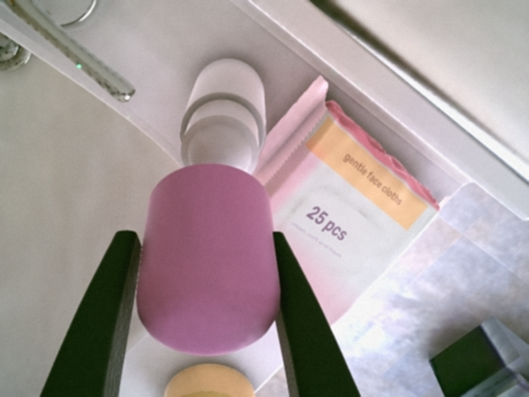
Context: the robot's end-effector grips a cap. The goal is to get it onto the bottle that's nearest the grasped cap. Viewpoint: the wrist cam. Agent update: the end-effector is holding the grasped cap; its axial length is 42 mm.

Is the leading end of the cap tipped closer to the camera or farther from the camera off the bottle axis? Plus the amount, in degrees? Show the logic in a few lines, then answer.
Leading end at [210, 211]
30 mm back along its center line: [209, 291]
If it were straight, that would be at [201, 266]
The difference has a component of 26.8 px farther from the camera
At about 3.32 px/mm, that's 26.8 / 3.32 = 8.1 mm
Its back end leans asin(8.1 / 30) = 16° that way, so its leading end points closer to the camera
So: 16 deg closer

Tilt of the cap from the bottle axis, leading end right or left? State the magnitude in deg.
6 deg left

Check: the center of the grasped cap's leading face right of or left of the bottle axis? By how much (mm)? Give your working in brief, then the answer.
Leading end at [210, 211], bottle at [218, 163]
Gap along the axis ≈ 38.0 mm
Pushed straight on, it lands at [217, 164]
Its miss has a component of 0.8 px left
Scale that way ≈ 2.72 px/mm
Offset = 0.8 / 2.72 = 0.3 mm
So: 0.3 mm left

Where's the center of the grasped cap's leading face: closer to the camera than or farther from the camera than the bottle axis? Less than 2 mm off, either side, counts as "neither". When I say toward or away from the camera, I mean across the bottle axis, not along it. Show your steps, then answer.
Leading end at [210, 211], bottle at [218, 163]
Gap along the axis ≈ 38.0 mm
Pushed straight on, it lands at [217, 164]
Its miss has a component of 0.5 px farther from the camera
Scale that way ≈ 2.52 px/mm
Offset = 0.5 / 2.52 = 0.2 mm
So: neither
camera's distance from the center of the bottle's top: 18.5 cm
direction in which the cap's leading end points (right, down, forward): [-0.07, -0.67, 0.74]
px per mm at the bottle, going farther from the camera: 2.5
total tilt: 17 deg
